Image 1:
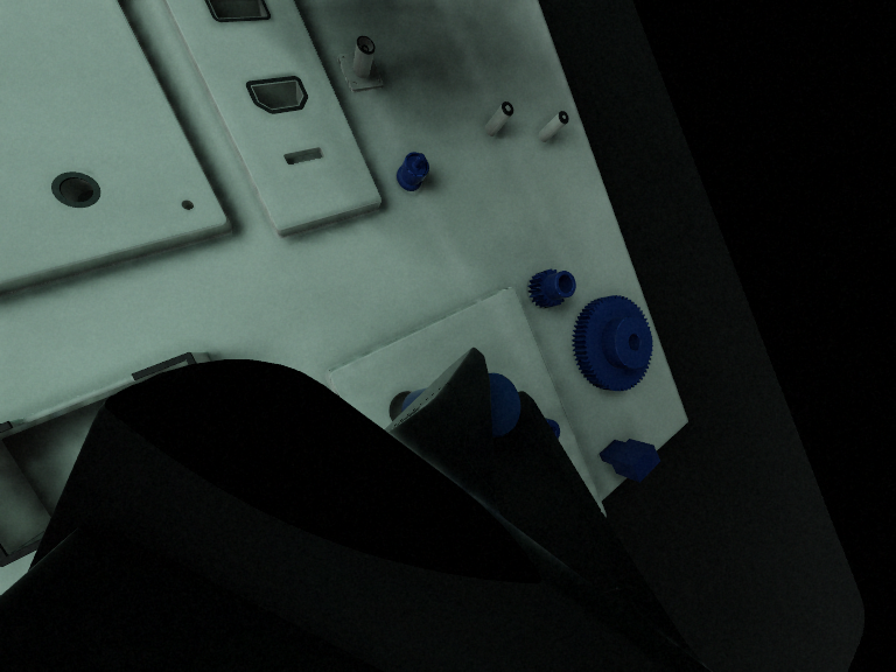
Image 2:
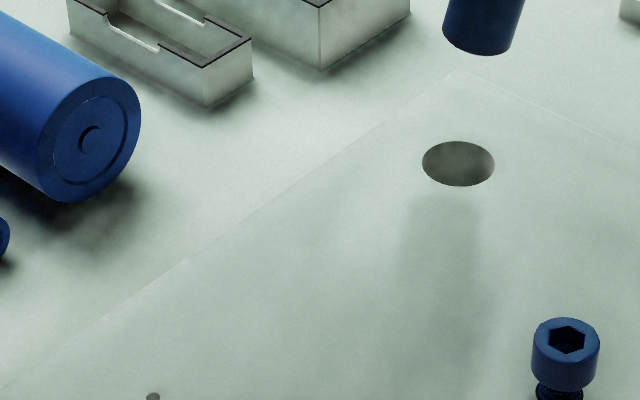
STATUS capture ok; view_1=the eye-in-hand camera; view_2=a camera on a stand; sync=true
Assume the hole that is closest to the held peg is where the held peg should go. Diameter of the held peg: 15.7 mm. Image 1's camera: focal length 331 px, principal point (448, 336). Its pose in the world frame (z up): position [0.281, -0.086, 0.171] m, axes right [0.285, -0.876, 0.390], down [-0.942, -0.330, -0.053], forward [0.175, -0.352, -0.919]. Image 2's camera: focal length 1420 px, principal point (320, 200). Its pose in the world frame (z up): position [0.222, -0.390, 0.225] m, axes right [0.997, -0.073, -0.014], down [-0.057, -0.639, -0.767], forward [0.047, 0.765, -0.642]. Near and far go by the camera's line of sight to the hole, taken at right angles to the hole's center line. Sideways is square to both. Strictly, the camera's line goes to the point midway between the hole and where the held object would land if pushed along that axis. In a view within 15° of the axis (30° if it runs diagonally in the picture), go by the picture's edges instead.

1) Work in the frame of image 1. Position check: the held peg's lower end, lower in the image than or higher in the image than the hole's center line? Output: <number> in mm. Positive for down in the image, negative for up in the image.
-2.1
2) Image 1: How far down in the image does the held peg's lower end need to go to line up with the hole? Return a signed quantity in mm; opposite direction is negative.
2.1
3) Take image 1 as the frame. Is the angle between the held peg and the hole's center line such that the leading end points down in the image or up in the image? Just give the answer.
Down
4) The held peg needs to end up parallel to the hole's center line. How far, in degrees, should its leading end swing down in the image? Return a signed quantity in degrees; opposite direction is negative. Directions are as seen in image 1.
-11
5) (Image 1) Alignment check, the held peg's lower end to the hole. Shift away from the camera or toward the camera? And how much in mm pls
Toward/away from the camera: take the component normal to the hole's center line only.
Away, 5.4 mm
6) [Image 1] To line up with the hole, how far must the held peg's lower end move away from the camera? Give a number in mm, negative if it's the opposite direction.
5.4
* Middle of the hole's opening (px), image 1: (407, 409)
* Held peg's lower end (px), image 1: (420, 410)
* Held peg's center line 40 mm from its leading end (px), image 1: (477, 405)
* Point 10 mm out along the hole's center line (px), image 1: (413, 412)
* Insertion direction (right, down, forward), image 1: [-0.39, 0.05, 0.92]
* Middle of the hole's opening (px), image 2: (458, 163)
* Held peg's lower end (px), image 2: (476, 36)
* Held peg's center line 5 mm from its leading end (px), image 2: (481, 17)
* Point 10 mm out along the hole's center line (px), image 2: (460, 128)
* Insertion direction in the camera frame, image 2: [0.01, 0.77, 0.64]
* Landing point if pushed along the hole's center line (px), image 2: (468, 149)
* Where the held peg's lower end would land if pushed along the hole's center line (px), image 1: (399, 400)
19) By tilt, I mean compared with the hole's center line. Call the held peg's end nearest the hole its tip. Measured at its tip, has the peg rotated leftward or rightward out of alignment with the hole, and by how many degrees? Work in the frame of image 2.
Leftward, 11°
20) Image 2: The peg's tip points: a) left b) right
a
